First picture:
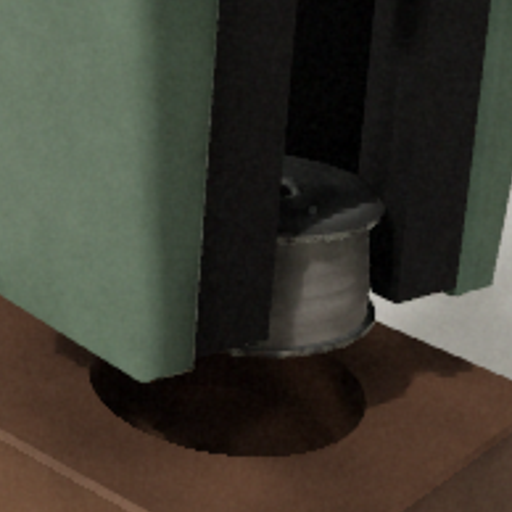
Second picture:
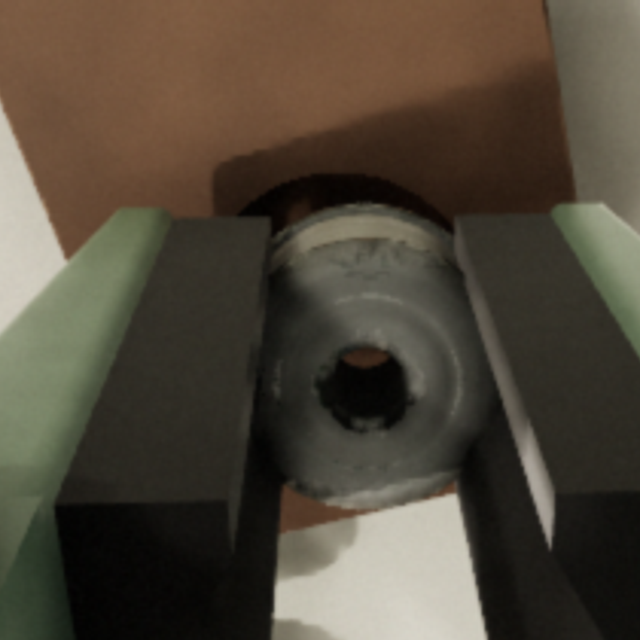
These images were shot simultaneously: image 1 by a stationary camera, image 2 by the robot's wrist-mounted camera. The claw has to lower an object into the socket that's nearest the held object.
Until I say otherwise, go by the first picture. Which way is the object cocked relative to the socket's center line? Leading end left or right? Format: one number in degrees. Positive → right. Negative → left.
+4
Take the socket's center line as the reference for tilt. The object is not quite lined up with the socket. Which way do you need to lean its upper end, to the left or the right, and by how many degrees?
To the right, 4°
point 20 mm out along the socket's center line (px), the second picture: [346, 418]
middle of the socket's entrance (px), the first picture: [228, 383]
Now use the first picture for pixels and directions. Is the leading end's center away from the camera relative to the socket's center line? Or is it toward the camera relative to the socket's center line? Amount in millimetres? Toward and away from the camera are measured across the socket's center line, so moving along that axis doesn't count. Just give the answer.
1.8 mm away
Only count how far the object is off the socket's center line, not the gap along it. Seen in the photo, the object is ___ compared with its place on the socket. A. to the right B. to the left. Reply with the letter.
A
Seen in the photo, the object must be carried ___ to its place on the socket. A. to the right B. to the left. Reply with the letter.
B
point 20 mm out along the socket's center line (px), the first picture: [260, 173]
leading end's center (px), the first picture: [248, 312]
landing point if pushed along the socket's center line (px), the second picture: [361, 303]
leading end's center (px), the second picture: [364, 333]
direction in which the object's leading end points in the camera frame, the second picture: [-0.06, -0.51, 0.86]
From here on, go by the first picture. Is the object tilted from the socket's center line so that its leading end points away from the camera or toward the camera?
toward
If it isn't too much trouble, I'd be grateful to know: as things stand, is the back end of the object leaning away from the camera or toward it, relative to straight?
Away
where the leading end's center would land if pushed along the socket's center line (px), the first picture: [239, 374]
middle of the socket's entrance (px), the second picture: [340, 312]
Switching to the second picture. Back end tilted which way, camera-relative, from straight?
Toward the camera.
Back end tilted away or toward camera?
toward
